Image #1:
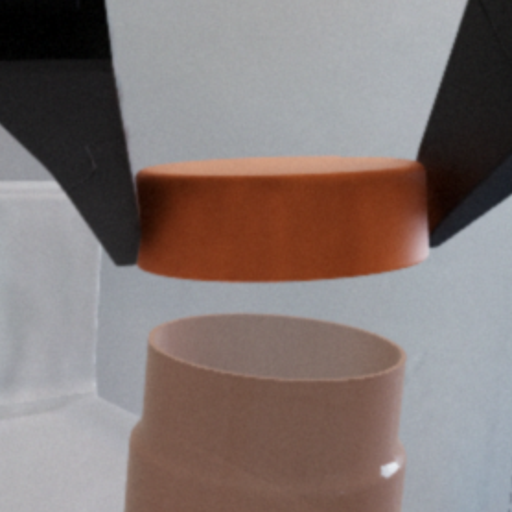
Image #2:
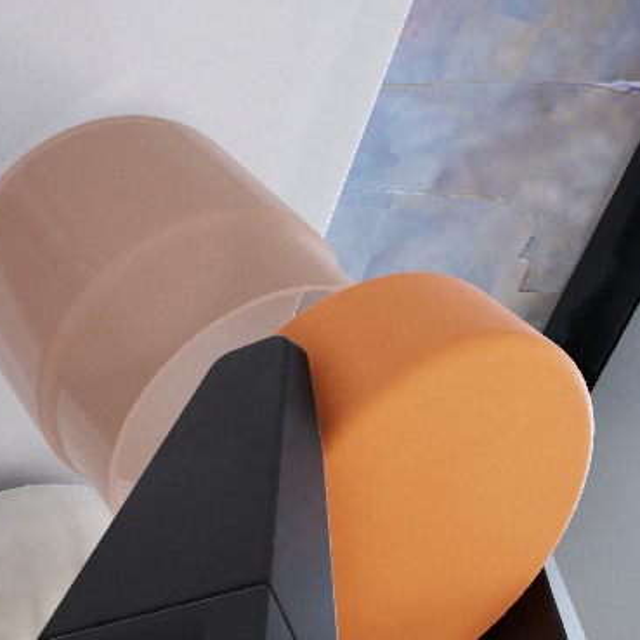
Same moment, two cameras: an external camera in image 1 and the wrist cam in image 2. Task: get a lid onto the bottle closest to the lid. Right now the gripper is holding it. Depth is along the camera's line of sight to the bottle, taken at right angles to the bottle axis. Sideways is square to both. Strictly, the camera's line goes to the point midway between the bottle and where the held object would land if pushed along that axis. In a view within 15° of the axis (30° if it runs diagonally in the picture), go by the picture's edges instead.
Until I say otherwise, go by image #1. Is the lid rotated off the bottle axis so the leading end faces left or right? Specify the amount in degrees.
7° right

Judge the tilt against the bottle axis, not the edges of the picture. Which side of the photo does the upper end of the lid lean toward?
The left.

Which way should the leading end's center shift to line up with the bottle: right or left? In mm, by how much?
0 mm

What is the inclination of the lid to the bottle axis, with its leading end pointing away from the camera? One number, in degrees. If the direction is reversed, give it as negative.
-1

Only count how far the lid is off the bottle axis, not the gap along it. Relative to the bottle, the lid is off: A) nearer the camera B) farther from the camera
B

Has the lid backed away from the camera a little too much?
Yes
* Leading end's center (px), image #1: [283, 257]
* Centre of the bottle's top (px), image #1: [278, 343]
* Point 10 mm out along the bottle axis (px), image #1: [283, 291]
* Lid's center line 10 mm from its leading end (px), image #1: [282, 206]
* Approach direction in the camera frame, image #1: [-0.10, 0.99, 0.11]
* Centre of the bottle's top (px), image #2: [267, 427]
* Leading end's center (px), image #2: [363, 454]
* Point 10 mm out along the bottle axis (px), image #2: [304, 469]
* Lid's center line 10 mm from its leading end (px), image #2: [405, 495]
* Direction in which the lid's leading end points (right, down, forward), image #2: [-0.60, -0.43, 0.67]
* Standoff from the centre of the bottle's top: 15 mm
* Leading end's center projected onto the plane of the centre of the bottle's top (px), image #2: [304, 392]
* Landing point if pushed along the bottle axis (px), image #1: [276, 334]
